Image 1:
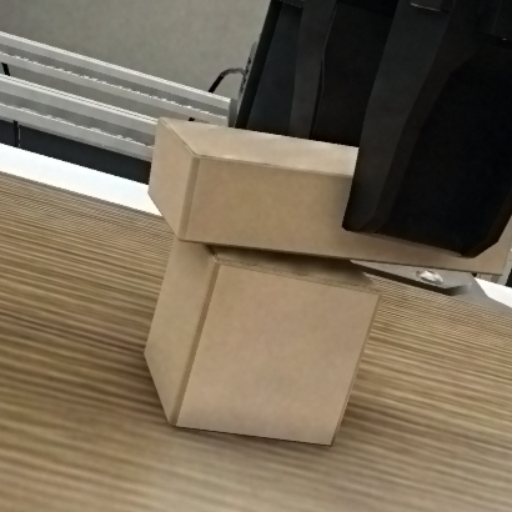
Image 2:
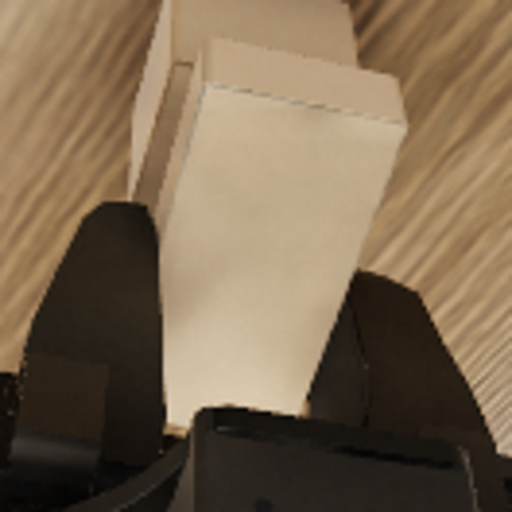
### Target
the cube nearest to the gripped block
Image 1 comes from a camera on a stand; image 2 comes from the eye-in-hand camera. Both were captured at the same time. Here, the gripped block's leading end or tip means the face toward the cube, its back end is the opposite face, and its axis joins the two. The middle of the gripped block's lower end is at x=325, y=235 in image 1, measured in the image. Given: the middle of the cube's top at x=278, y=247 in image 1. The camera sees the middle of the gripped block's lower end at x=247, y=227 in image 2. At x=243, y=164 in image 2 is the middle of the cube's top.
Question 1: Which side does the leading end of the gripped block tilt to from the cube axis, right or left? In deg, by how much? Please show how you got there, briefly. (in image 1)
Leading end at x=325, y=235
10 mm back along its center line: x=337, y=181
If it were straight, that would be at x=342, y=182
The difference has a component of 4.5 px left
At about 5.67 px/mm, that's 4.5 / 5.67 = 0.8 mm
Its back end leans asin(0.8 / 10) = 5° that way, so its leading end points right
Answer: right, 5 degrees
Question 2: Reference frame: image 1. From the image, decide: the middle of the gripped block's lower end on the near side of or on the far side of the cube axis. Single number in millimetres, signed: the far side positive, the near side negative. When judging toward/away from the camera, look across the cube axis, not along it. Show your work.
Image 1: leading end at x=325, y=235, cube at x=278, y=247
Image 2: leading end at x=247, y=227, cube at x=243, y=164
Let g be the gap along the axis, d the offset away from image 1's camera, and s the offset to the right in image 1
s ≈ 7.3 mm
In image 1 it looks 4.6 mm out along the axis: 0.97 g + 0.24 d - 0.01 s = 4.6
In image 2 it looks 0.5 mm across the axis (right is positive): 0.78 d - 0.62 s = 0.5
Solving: g = 3.2 mm, d = 6.4 mm
Answer: 6.4
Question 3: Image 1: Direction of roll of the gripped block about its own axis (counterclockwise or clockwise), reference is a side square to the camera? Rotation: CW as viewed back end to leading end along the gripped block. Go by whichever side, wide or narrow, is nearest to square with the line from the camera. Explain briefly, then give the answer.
Across its leading end, its midline runs from x=161, y=216 to x=470, y=252
Square to the camera, that would run from x=162, y=198 to x=490, y=271
So it's rolled about 23° counterclockwise
Answer: counterclockwise
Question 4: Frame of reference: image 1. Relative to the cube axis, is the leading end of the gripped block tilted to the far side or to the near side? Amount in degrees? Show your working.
If it were straight, the gripped block would be seen about 78° from end-on
It's seen about 76° from end-on
Its back end leans 78 - 76 = 2° to the near side, so its leading end points to the far side
Answer: far side, 2 degrees
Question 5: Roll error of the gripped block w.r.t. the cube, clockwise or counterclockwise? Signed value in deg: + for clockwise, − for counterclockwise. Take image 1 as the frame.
-1
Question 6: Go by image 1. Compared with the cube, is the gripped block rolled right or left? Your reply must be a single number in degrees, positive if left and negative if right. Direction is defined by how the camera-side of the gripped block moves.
-1
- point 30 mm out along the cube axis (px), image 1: x=329, y=77
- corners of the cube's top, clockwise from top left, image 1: x=179, y=206, x=330, y=238, x=387, y=292, x=214, y=258
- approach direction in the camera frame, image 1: [-0.28, 0.91, 0.31]
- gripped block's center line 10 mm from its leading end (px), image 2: x=249, y=267
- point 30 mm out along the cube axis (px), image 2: x=245, y=301
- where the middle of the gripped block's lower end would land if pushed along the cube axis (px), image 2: x=247, y=214
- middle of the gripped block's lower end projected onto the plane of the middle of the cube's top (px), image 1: x=320, y=251
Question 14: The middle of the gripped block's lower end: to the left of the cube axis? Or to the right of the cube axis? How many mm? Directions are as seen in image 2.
right, 0.5 mm
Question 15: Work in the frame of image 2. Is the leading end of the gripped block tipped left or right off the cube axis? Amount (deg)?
left, 1 degree
